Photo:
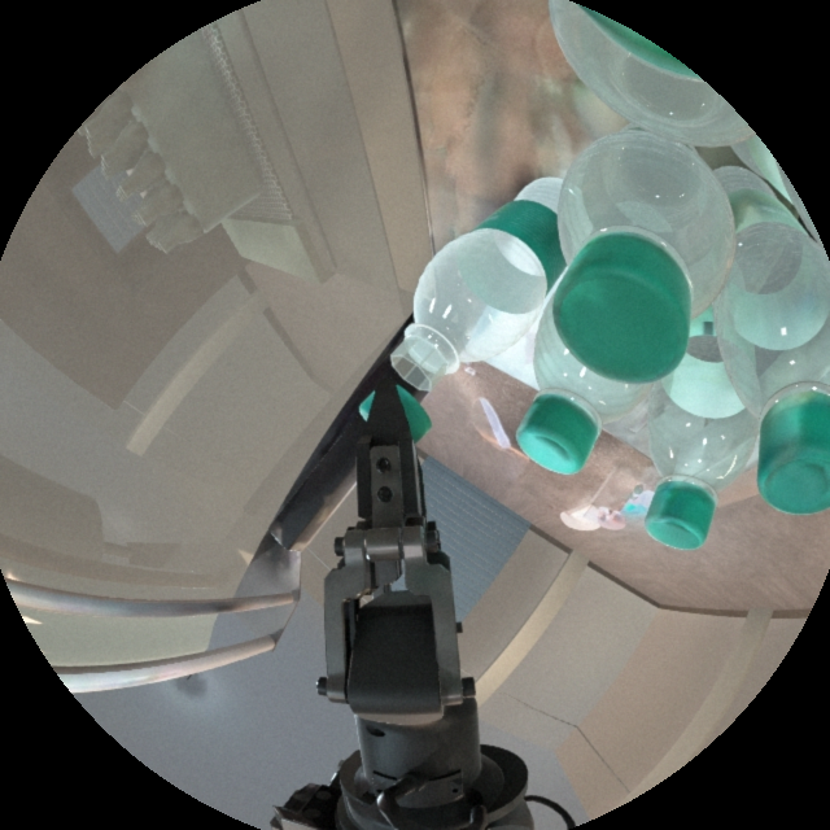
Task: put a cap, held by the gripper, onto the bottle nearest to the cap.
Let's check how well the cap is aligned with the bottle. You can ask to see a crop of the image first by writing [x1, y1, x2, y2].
[330, 310, 460, 440]
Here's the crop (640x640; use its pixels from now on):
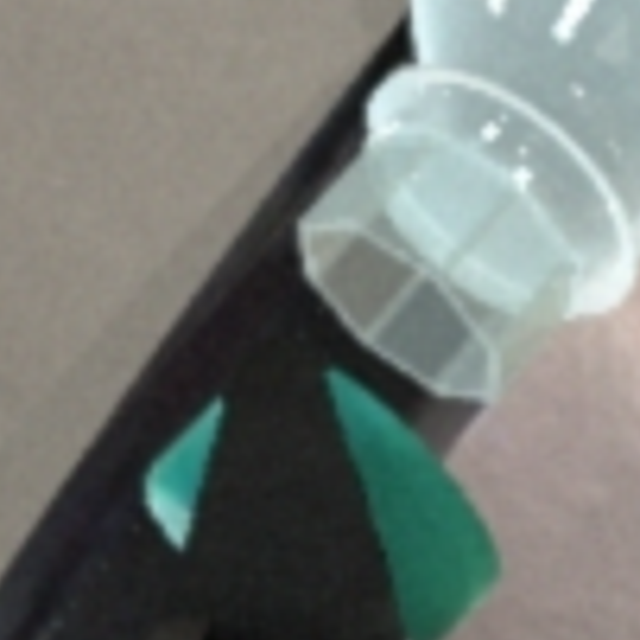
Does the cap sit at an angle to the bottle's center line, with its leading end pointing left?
No
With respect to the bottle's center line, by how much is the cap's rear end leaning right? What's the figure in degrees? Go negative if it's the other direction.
-5
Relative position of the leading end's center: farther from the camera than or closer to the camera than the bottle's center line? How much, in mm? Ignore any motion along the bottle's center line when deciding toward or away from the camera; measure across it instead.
3.6 mm farther
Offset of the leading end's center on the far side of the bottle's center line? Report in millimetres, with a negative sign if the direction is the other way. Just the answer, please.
3.6
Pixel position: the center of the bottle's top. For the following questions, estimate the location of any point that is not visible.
[398, 312]
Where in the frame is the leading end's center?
[382, 468]
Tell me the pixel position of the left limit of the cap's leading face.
[268, 354]
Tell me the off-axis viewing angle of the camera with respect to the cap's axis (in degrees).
74
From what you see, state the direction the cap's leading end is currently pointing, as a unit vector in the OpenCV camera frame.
[0.67, -0.69, 0.27]
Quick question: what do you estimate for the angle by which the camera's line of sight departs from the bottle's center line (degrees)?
68
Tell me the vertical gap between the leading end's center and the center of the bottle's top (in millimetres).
11.7
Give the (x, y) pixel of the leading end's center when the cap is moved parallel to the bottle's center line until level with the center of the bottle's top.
[455, 379]
